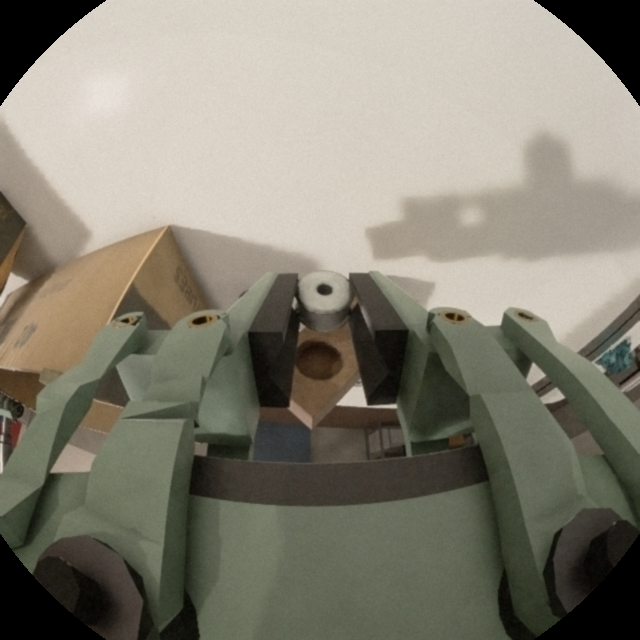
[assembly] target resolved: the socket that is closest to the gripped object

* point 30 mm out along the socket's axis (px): [321, 318]
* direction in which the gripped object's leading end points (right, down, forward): [-0.03, 0.61, 0.79]
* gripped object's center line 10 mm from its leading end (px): [324, 292]
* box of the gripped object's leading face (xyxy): [295, 289, 351, 333]
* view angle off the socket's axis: 30.9°
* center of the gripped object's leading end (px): [323, 310]
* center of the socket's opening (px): [319, 357]
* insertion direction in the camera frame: [-0.03, 0.63, 0.78]
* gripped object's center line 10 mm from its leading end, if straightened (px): [324, 292]
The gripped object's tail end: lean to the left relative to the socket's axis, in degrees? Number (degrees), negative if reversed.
-0.1
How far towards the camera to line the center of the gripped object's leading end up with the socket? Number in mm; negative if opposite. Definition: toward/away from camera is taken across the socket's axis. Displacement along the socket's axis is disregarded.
2.9
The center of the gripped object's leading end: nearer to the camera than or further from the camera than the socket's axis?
further
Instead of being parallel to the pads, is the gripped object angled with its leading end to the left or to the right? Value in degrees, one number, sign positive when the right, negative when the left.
-2.2
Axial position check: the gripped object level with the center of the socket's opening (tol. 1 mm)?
no
